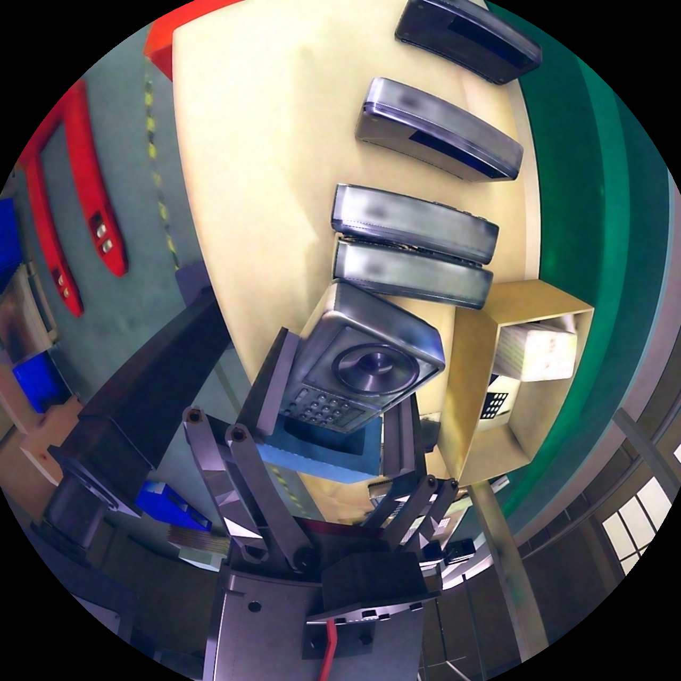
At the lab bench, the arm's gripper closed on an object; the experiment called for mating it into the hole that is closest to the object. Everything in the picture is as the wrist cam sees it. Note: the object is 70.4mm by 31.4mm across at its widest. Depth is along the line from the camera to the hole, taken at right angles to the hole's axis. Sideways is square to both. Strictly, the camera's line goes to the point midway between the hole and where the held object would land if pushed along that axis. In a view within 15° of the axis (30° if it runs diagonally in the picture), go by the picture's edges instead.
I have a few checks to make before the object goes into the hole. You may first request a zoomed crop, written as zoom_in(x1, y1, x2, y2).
zoom_in(190, 220, 480, 510)
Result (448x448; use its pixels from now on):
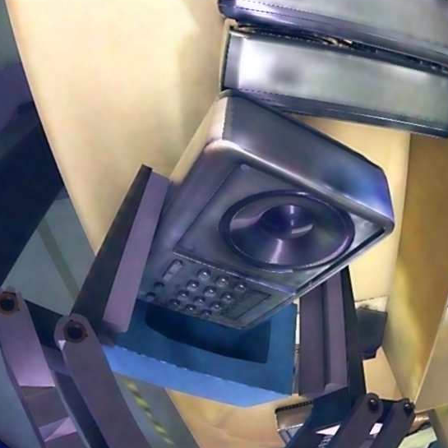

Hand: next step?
Move the object 21 mm down in the image and 5 mm farther from the camera. Then push it straight in.

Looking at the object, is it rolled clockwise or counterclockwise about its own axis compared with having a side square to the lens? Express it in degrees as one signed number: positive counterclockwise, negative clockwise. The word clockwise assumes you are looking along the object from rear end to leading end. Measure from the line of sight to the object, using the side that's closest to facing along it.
30

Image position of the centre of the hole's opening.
[212, 322]

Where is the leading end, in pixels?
[187, 291]

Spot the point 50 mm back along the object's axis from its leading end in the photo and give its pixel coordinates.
[231, 246]

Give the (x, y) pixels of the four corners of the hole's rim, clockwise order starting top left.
[157, 271], [272, 314], [267, 368], [141, 328]

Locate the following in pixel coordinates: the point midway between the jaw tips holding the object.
[243, 208]

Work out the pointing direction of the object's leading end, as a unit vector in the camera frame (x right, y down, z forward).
[-0.45, 0.58, 0.68]

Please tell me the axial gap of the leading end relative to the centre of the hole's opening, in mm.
8 mm

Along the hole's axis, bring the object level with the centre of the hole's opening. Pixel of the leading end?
[181, 296]

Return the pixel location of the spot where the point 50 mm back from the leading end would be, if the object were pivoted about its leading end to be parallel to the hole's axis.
[234, 248]
